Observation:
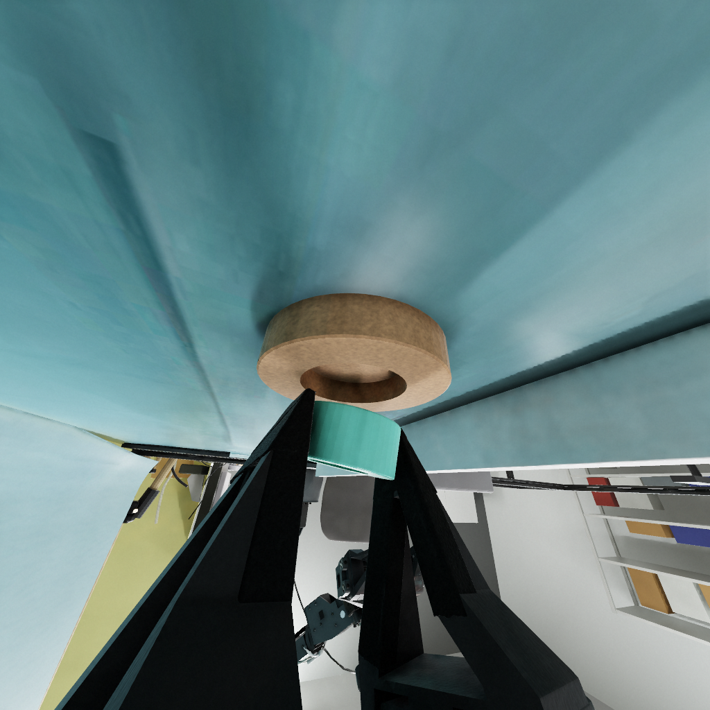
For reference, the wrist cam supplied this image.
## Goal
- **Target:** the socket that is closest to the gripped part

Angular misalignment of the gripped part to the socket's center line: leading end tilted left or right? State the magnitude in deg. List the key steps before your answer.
Leading end at (350, 418)
10 mm back along its center line: (344, 442)
If it were straight, that would be at (348, 443)
The difference has a component of 4.1 px left
At about 2.47 px/mm, that's 4.1 / 2.47 = 1.7 mm
Its back end leans asin(1.7 / 10) = 10° that way, so its leading end points right
Answer: Right, 10°
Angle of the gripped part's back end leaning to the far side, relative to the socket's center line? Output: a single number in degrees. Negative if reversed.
1
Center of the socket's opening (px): (353, 386)
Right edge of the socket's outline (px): (405, 390)
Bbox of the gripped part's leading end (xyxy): [300, 399, 400, 433]
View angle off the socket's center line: 69°
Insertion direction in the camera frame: [0.05, -0.88, 0.48]
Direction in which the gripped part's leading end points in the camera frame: [0.22, -0.86, 0.45]
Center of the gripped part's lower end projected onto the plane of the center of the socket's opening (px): (351, 388)
